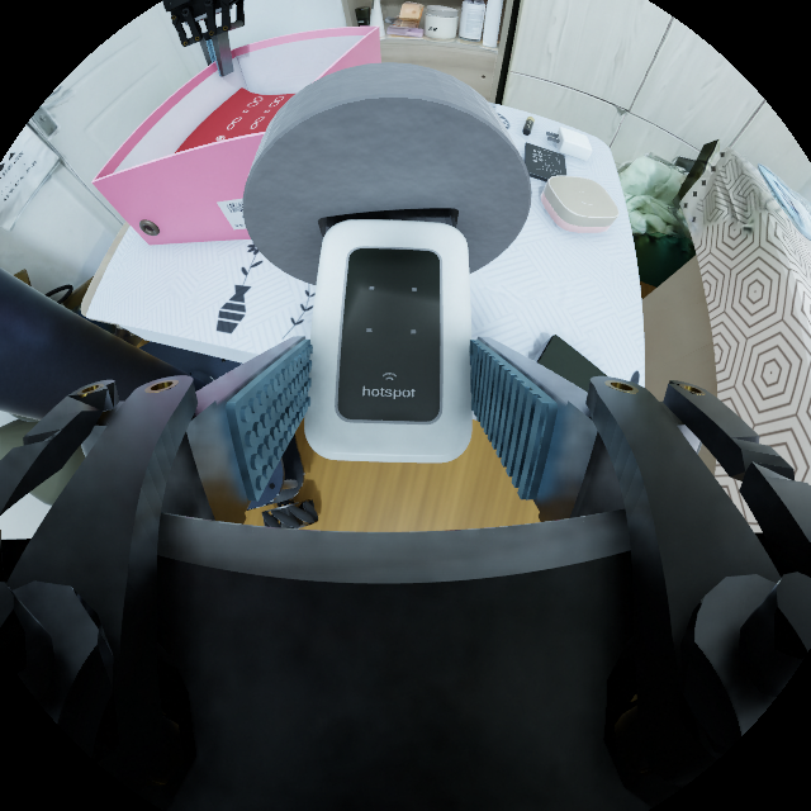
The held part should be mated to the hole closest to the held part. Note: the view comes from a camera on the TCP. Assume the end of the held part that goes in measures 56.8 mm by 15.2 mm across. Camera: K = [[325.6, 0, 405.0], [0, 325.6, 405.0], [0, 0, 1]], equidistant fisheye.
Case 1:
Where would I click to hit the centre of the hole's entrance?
x=388, y=223
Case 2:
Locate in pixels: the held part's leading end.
x=395, y=227
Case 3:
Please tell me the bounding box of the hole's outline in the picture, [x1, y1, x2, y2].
[316, 208, 460, 242]
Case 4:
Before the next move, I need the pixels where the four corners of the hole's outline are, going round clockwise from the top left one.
x=316, y=218, x=460, y=208, x=455, y=233, x=324, y=242
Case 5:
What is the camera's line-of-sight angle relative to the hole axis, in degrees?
46.5 degrees
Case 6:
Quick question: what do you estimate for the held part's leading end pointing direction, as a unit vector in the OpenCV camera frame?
[0.03, -0.99, 0.10]
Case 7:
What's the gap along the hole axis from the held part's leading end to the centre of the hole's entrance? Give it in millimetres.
2.7 mm
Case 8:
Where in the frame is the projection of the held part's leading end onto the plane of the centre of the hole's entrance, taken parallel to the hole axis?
x=395, y=223
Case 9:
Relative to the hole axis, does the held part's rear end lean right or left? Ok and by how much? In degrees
left, 6.0 degrees
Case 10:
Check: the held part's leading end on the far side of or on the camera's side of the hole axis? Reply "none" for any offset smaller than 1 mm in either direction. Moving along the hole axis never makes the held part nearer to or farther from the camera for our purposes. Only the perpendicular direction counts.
none
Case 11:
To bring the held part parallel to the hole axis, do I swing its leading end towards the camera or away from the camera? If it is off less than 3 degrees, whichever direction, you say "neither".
away
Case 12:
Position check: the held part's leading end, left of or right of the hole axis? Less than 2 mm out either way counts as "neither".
right
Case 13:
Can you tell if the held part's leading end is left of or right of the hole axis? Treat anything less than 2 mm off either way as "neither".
right
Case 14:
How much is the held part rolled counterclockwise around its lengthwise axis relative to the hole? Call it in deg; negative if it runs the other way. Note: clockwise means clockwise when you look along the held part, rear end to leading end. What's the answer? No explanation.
-2.6
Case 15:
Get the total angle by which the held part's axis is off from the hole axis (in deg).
8.2 degrees
